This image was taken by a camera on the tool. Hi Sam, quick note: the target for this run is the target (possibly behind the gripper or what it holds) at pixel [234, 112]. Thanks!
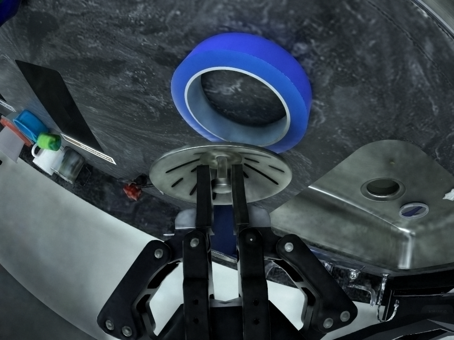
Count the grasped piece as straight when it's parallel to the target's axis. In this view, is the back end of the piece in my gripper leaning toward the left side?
No

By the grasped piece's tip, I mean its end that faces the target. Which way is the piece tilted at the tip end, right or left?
Left
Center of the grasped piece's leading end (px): (220, 157)
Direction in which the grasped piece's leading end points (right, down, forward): [-0.02, -0.90, 0.44]
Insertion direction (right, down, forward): [0.34, -0.83, 0.43]
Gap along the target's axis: 38.7 mm
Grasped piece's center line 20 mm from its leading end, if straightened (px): (208, 184)
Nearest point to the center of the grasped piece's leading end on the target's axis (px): (215, 155)
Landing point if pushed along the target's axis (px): (239, 114)
